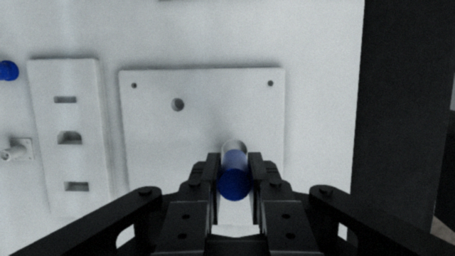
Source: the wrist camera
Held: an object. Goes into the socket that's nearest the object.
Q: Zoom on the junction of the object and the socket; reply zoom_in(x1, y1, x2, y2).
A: zoom_in(190, 110, 290, 210)
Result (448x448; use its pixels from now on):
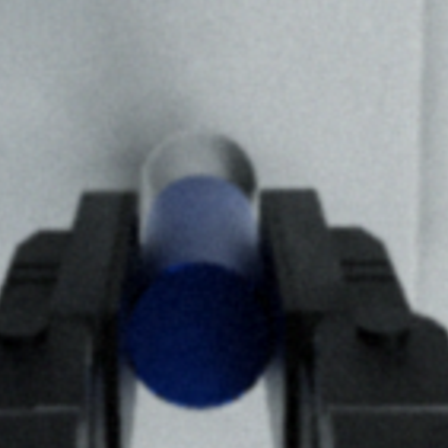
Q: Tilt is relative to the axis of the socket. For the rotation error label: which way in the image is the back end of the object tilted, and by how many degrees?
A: Right, 2°
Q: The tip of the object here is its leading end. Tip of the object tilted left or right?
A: Left
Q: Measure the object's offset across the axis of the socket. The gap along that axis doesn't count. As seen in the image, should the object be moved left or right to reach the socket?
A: Left
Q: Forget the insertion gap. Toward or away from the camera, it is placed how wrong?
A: Too far away from the camera
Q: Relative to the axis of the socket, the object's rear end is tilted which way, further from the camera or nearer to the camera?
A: nearer
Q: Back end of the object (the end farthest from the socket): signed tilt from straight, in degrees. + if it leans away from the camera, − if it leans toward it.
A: -6°
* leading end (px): (201, 229)
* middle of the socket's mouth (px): (198, 185)
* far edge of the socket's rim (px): (187, 238)
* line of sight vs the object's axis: 13°
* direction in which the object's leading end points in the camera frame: [0.03, -0.12, 0.99]
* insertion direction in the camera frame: [0.09, -0.21, 0.97]
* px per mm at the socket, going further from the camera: 6.3
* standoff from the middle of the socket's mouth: 10.1 mm
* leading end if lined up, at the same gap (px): (194, 205)
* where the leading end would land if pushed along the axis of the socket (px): (205, 207)
